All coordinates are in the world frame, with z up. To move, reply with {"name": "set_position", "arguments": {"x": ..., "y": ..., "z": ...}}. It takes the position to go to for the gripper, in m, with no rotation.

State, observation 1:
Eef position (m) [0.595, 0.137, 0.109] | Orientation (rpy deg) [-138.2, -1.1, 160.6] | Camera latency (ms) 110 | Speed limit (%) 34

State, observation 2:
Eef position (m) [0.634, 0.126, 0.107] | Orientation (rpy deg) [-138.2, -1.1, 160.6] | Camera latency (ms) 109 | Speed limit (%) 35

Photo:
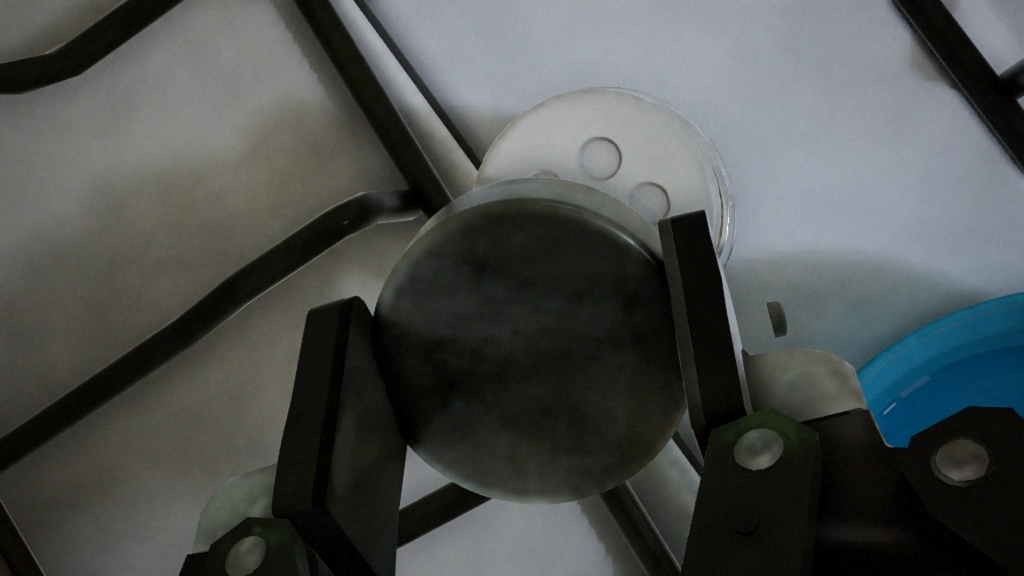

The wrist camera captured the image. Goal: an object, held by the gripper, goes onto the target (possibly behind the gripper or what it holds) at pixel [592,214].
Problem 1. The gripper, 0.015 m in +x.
{"name": "set_position", "arguments": {"x": 0.649, "y": 0.126, "z": 0.107}}
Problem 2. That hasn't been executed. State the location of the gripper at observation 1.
[0.595, 0.137, 0.109]
